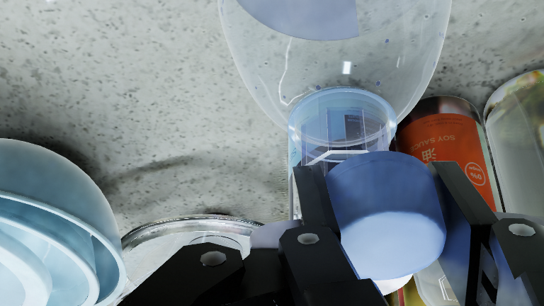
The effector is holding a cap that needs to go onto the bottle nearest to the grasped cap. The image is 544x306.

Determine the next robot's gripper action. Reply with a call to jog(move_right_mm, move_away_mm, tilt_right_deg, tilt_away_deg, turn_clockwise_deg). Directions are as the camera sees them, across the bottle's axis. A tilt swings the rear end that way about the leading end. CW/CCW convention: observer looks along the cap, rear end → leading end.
jog(-7.6, -1.9, -4, 5, 0)
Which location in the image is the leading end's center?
x=375, y=190
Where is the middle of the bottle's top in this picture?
x=345, y=177
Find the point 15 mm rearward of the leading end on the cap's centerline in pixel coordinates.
x=384, y=236
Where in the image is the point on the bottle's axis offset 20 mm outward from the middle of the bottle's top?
x=349, y=243
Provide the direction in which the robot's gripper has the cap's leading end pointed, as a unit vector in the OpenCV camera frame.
[-0.03, -0.71, 0.70]
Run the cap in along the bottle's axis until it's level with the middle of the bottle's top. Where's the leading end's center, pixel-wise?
x=374, y=179
